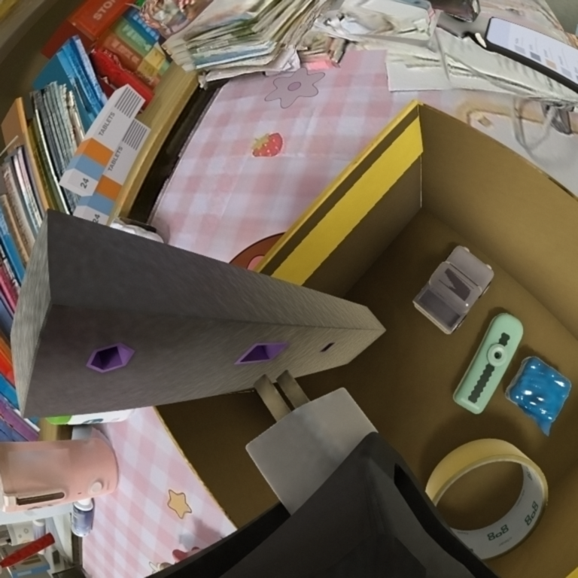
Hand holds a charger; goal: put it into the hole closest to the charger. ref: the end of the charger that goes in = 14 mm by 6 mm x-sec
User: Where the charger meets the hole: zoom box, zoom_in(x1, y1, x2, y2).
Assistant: zoom_in(170, 270, 380, 480)
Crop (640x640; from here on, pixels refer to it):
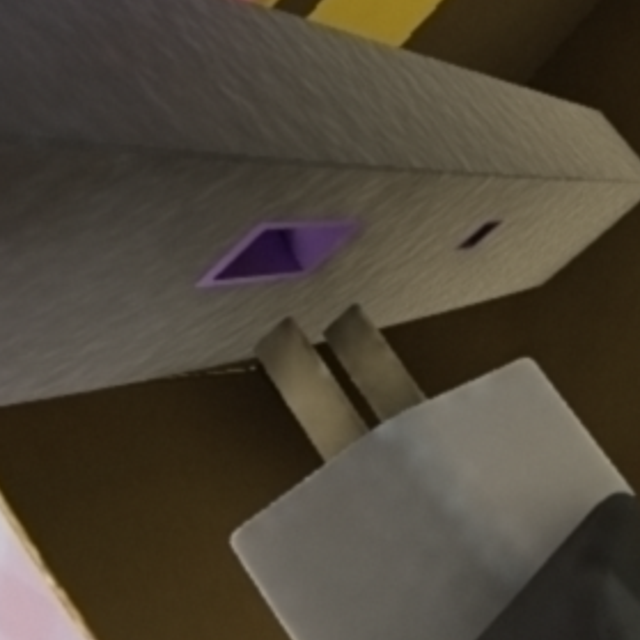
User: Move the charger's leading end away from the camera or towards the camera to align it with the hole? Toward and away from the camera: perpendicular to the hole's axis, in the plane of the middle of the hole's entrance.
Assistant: Towards
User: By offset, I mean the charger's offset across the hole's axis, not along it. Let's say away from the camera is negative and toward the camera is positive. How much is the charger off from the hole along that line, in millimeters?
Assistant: -10 mm
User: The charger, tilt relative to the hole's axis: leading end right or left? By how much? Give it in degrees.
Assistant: 0°
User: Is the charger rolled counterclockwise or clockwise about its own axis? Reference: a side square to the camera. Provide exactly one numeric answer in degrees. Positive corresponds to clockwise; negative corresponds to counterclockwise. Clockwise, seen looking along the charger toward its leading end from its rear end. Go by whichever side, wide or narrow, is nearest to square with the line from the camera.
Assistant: -34
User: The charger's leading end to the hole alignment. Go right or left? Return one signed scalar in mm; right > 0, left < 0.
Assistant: 2
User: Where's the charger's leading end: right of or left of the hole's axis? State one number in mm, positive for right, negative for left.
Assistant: -2
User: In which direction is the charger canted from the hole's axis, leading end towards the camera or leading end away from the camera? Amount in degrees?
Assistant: Away, 1°
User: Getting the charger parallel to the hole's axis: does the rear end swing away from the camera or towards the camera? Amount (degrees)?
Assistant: Away, 1°
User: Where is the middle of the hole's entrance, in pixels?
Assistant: (286, 252)
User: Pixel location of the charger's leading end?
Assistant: (307, 324)
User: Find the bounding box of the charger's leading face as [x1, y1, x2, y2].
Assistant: [250, 301, 359, 348]
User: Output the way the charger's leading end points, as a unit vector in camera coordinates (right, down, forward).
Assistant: [-0.55, -0.71, 0.44]
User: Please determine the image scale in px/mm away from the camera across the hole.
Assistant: 3.1
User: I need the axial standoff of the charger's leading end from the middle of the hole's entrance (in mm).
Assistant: 5 mm
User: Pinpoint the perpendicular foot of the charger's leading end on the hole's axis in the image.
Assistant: (312, 291)
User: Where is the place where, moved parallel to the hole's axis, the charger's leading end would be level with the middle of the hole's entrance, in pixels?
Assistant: (283, 287)
